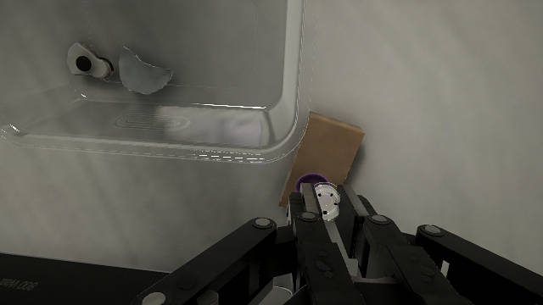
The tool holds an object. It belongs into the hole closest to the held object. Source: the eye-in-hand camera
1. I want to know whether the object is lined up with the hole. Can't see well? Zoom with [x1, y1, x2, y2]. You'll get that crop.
[260, 120, 360, 220]
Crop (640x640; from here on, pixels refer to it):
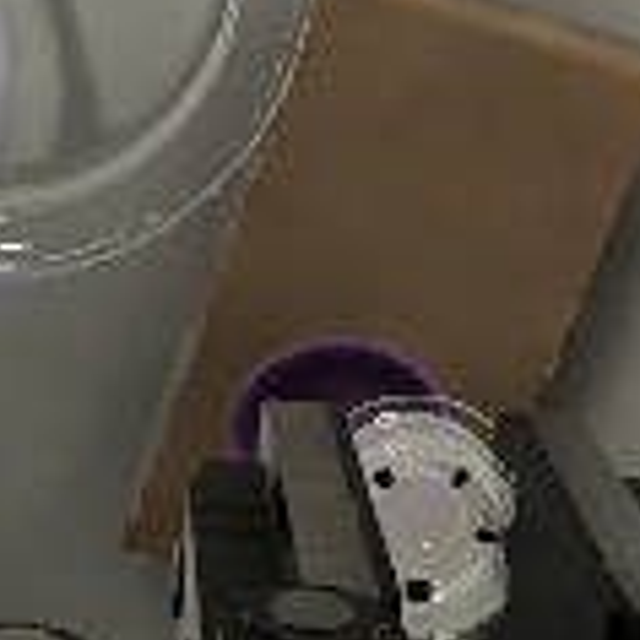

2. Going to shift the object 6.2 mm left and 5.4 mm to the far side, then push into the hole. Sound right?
Not yet. Tilt the object's rear end 6° to the far side, pivoting on its leading end. Then make that move, and push it straight in.
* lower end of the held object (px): [412, 497]
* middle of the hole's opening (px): [338, 443]
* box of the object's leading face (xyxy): [301, 390, 524, 601]
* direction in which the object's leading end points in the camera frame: [0.09, -0.19, 0.98]
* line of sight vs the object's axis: 20°
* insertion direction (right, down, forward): [0.09, -0.30, 0.95]
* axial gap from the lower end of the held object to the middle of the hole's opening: 24.5 mm
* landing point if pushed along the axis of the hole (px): [394, 388]
